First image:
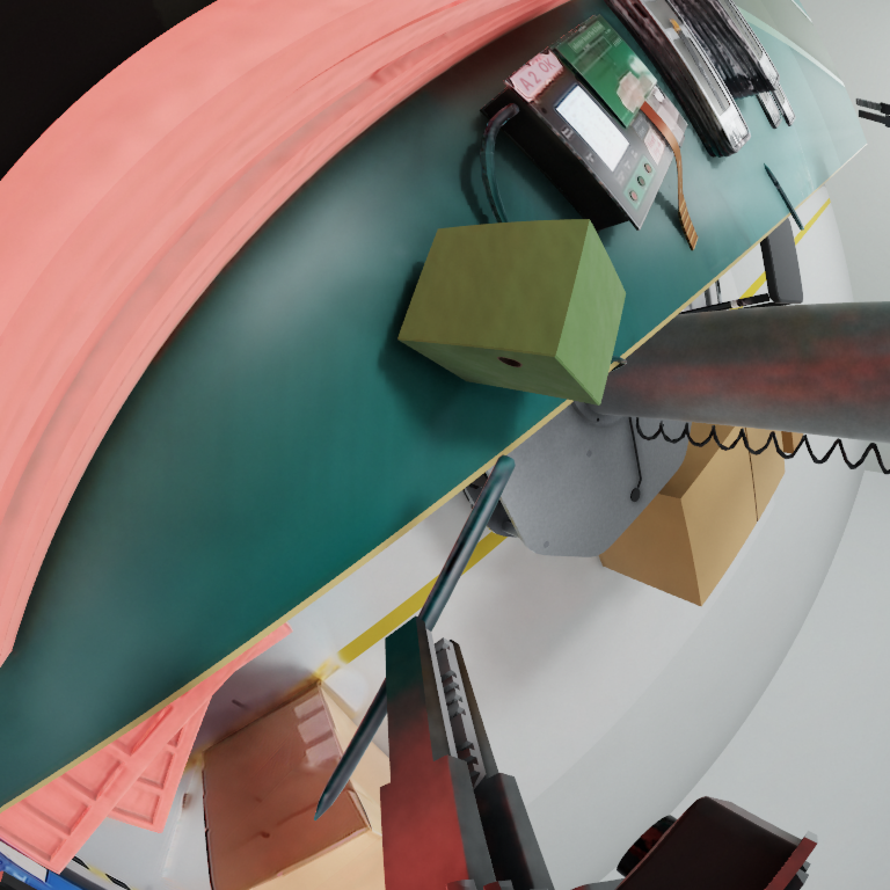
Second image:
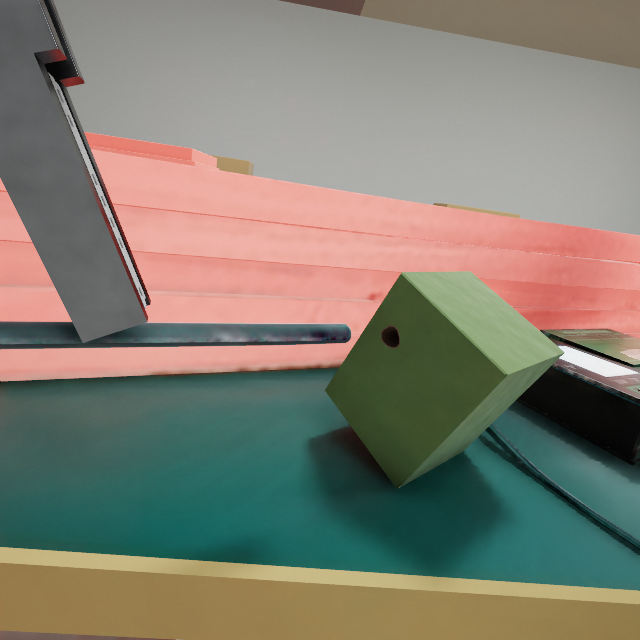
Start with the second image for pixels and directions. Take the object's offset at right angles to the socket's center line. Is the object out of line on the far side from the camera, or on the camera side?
On the camera side, 7.7 mm.
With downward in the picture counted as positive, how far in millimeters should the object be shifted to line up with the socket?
+3.4 mm
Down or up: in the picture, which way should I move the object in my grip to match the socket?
down
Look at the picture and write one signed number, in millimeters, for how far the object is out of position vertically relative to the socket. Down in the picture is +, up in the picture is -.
-3.4 mm
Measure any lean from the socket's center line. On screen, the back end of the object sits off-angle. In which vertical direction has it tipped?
Up
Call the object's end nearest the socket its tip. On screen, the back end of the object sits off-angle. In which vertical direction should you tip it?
Down
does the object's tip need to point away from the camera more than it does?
yes
